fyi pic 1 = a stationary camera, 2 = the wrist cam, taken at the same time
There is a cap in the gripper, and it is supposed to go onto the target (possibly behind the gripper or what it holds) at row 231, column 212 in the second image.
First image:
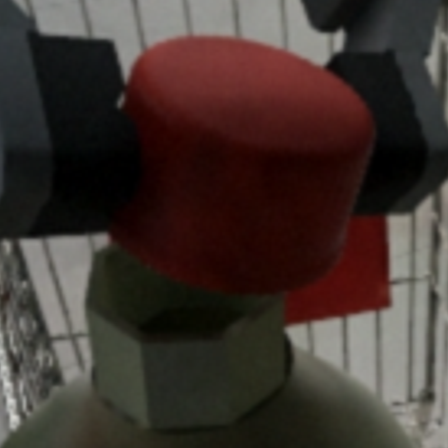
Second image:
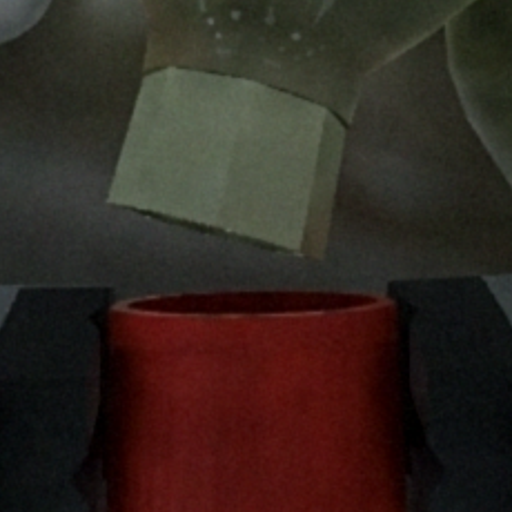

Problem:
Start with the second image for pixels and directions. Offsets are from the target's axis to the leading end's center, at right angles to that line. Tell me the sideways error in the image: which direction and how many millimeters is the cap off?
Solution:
Right, 6.0 mm

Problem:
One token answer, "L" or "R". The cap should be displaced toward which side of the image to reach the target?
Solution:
L

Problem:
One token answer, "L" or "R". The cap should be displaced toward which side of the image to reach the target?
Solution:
L

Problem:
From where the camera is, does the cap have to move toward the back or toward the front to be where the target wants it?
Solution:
back

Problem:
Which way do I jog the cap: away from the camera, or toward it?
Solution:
away

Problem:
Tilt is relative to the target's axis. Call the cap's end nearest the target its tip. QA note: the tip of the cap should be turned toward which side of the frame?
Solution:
Right

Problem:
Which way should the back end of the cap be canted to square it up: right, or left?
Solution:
It should be canted left.

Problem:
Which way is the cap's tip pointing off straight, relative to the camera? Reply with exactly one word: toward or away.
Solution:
toward
